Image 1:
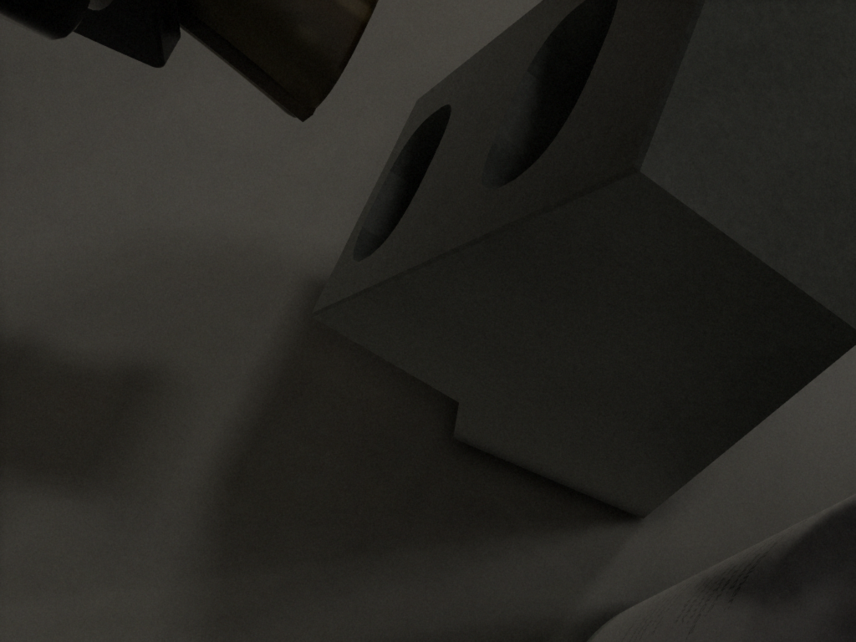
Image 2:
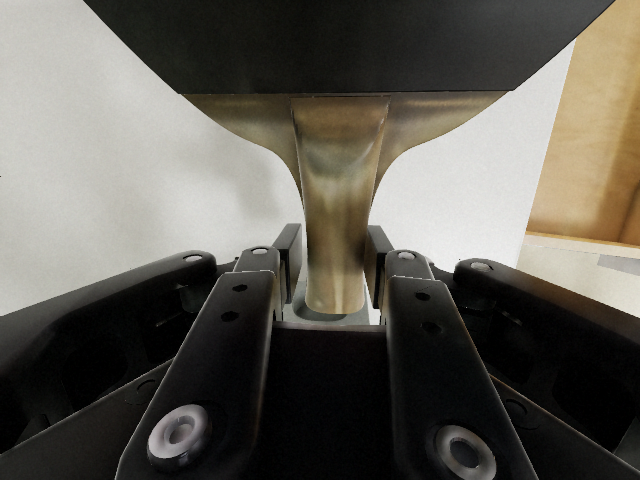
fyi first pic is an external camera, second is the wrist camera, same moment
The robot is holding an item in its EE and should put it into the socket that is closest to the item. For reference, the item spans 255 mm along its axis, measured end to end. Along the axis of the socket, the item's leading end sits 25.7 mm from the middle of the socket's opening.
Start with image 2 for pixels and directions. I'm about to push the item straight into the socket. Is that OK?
No. Tilt the item's back end 3.8° away from the camera, pivoting on its leading end. Move the item 8 mm left and 17 mm away from the camera. Then slide it straight in.
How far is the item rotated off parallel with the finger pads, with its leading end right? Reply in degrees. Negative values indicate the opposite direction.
0.2
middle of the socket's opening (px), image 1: (401, 182)
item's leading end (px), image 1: (343, 50)
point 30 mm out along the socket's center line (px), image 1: (278, 102)
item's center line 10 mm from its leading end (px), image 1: (299, 18)
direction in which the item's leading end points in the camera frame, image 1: [0.79, 0.48, 0.39]
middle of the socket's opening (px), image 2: (320, 303)
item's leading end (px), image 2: (334, 299)
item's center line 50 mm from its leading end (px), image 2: (336, 229)
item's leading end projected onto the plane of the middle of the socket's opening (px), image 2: (332, 326)
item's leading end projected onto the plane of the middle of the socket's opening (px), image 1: (452, 126)
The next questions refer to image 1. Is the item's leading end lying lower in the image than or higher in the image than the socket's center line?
higher
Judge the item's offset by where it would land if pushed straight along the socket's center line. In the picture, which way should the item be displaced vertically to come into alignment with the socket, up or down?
Down
